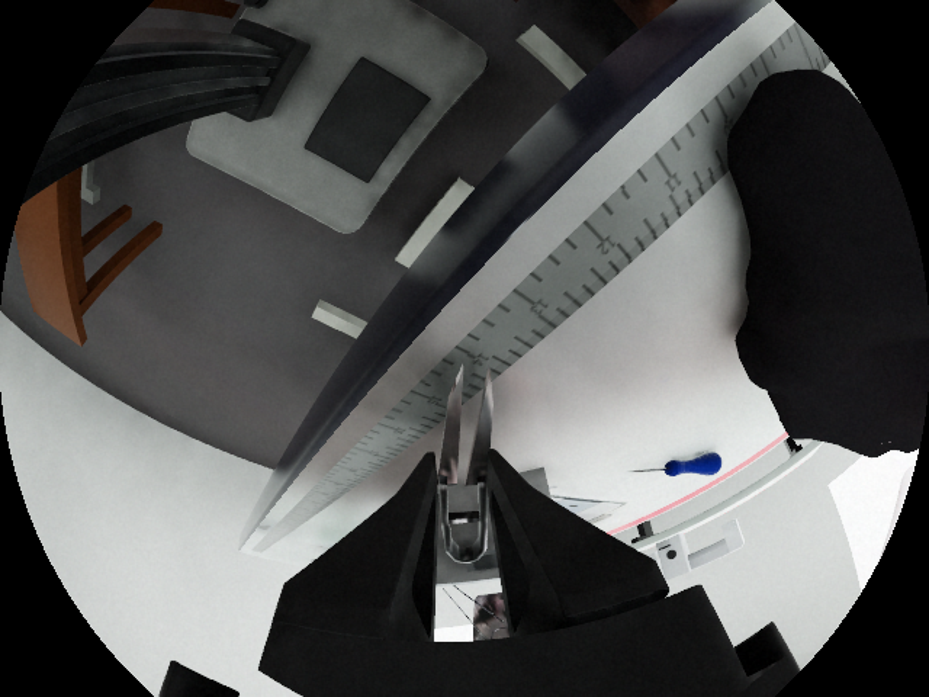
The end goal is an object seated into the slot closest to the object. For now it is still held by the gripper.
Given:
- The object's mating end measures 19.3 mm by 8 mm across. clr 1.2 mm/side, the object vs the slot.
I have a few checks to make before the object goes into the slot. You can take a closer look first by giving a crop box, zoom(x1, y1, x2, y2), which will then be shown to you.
zoom(340, 420, 520, 600)
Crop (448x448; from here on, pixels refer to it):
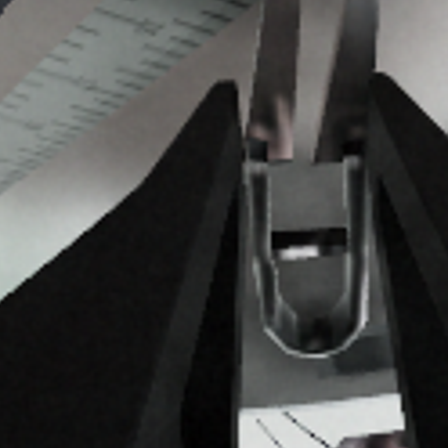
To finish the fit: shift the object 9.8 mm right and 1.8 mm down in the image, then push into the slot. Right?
No. Tilt the object's tail end 14° left and 21° down in the image, pivoting on its leading end. Then make that move, and guide it straight in.
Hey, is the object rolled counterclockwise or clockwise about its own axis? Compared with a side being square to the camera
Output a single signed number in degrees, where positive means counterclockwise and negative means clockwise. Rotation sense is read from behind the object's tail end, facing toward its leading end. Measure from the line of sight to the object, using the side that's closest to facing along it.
3
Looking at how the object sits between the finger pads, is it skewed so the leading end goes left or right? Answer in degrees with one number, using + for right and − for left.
-1
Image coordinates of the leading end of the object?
x=314, y=341
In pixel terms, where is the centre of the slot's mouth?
x=365, y=349
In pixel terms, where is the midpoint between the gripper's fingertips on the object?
x=302, y=109
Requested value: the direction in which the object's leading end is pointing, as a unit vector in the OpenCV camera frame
[0.00, 0.90, 0.43]
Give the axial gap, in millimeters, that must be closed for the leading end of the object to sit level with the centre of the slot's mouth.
Hard to tell when looking along the axis: about 1 to 20 mm. A look from the side would help.
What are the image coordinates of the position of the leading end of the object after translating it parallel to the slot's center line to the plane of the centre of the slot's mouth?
x=319, y=343
